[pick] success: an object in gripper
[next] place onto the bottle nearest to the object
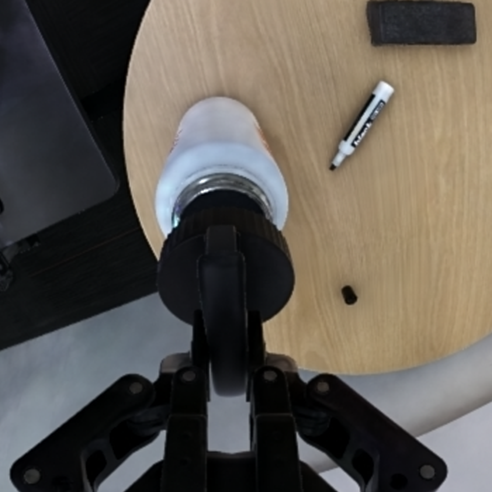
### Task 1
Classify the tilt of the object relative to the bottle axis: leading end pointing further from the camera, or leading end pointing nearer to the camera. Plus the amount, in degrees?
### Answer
Nearer, 7°
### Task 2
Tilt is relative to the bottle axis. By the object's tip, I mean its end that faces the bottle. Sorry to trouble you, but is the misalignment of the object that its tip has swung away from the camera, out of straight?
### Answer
No
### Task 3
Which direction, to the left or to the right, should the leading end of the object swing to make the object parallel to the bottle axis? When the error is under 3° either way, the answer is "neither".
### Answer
neither
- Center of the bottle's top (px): (222, 231)
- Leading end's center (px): (225, 260)
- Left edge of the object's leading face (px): (161, 262)
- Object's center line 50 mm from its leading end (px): (227, 332)
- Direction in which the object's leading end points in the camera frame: [-0.01, -0.55, 0.83]
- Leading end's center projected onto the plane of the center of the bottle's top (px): (223, 232)
